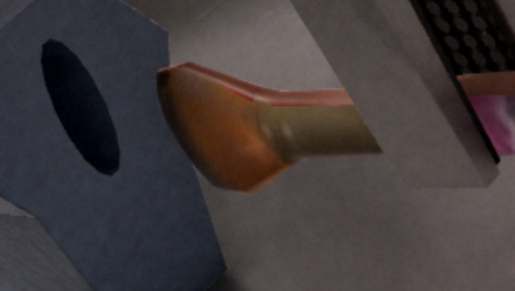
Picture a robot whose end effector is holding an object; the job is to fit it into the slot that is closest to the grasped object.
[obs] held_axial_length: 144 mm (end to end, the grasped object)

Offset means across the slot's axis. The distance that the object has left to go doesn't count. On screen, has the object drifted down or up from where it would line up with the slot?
Down

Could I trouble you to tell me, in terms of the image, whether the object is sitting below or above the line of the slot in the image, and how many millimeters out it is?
Below, 3.9 mm

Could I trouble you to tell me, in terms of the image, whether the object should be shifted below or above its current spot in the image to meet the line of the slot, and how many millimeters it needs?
Above, 3.9 mm

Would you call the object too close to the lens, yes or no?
Yes

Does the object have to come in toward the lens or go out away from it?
out

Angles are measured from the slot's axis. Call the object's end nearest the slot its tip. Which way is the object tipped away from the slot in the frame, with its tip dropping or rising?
dropping

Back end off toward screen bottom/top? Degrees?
Toward screen top, 4°

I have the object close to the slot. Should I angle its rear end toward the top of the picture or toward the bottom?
Bottom
